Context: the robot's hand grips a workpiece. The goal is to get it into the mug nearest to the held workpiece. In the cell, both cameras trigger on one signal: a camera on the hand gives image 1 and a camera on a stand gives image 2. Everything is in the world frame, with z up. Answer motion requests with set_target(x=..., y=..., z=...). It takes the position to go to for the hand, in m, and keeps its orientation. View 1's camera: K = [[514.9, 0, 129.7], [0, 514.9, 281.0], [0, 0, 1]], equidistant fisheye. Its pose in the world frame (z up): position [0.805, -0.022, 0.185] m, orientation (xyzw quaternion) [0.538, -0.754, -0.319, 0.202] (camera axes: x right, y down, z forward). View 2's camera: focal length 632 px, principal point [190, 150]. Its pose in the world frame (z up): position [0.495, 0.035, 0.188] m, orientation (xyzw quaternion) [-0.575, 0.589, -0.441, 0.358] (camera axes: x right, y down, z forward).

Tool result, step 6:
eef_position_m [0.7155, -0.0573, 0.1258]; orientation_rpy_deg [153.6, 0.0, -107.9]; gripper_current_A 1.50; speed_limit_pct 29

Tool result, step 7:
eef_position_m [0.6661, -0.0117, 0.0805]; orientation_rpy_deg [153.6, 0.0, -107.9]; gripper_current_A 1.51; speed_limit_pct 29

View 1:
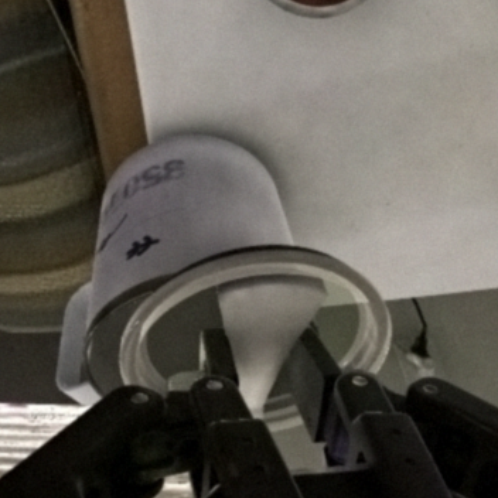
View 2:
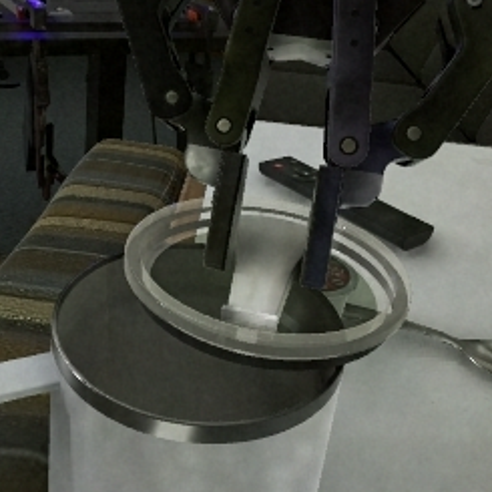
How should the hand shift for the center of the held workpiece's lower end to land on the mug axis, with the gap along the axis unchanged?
set_target(x=0.6529, y=0.0094, z=0.0805)
